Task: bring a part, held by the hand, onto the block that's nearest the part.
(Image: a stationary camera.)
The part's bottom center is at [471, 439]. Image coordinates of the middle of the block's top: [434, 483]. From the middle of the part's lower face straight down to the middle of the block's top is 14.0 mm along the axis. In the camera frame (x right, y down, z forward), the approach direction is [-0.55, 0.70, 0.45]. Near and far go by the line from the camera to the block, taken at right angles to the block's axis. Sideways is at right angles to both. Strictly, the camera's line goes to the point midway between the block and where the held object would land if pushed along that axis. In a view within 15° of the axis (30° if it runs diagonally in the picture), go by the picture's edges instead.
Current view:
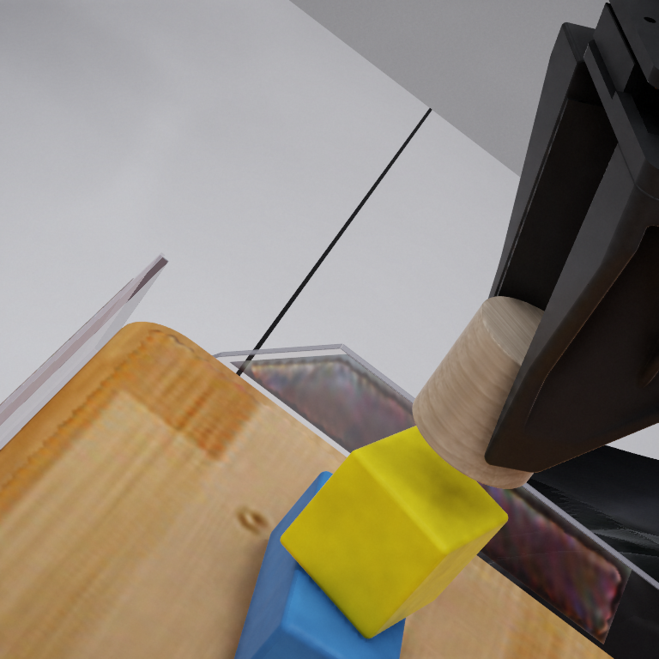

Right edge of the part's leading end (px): [526, 482]
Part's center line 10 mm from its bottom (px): [495, 407]
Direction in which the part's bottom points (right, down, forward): [-0.49, 0.74, 0.47]
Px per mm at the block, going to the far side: 2.1
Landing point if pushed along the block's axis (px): [434, 481]
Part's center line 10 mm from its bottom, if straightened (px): [498, 408]

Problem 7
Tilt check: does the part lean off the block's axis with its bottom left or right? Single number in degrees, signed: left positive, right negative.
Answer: -4

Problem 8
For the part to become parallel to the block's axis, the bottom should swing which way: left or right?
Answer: Left
